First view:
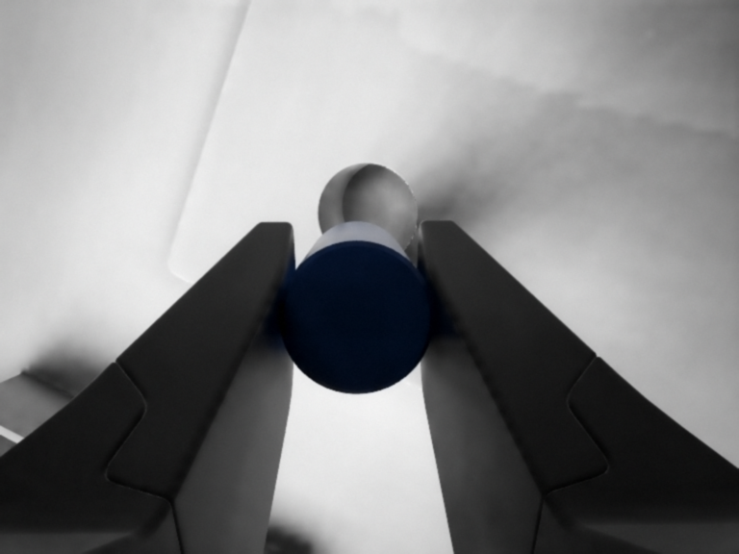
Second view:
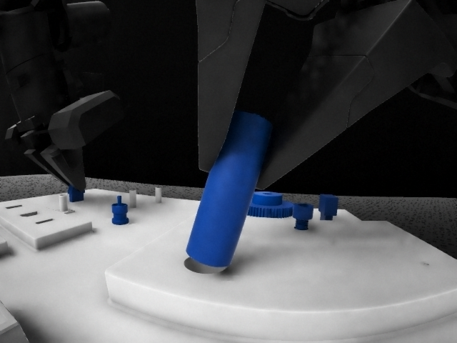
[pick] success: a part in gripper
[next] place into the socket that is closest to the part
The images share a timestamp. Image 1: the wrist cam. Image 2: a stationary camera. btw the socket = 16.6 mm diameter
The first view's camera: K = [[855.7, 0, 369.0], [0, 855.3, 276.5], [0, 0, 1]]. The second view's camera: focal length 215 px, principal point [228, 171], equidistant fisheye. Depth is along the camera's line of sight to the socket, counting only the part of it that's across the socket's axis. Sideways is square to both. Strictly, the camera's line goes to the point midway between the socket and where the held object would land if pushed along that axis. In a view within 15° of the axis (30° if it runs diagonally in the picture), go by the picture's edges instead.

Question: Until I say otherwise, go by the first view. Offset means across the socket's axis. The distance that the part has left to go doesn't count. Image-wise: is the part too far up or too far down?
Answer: Too far down
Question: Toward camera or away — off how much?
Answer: 3.7 mm away from the camera.
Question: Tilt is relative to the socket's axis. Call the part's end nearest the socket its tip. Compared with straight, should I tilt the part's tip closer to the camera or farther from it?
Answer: Closer to the camera.
